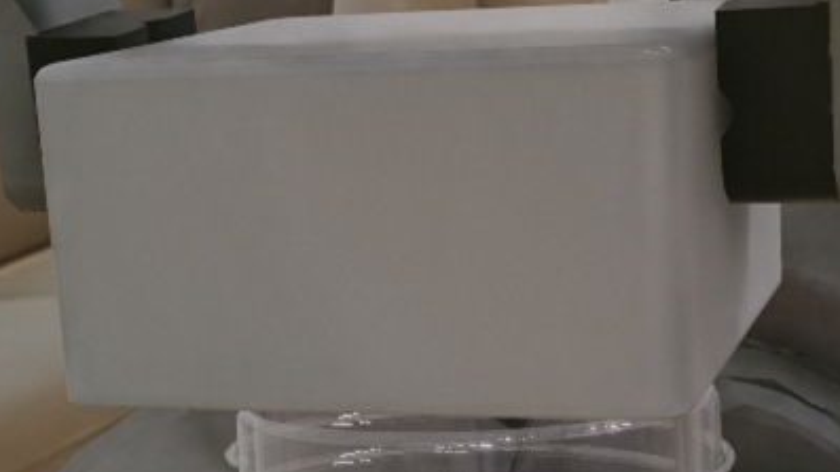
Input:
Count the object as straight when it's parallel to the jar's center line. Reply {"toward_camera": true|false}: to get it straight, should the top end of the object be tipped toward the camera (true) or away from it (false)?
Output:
{"toward_camera": false}
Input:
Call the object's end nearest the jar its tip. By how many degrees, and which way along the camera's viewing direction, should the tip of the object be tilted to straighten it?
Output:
6° toward the camera
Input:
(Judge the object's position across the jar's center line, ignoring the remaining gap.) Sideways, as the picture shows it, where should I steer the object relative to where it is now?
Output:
Further right
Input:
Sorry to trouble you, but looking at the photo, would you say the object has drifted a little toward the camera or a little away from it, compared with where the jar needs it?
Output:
away
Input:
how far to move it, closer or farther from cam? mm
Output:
closer, 12.6 mm
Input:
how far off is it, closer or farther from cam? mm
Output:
farther, 12.6 mm
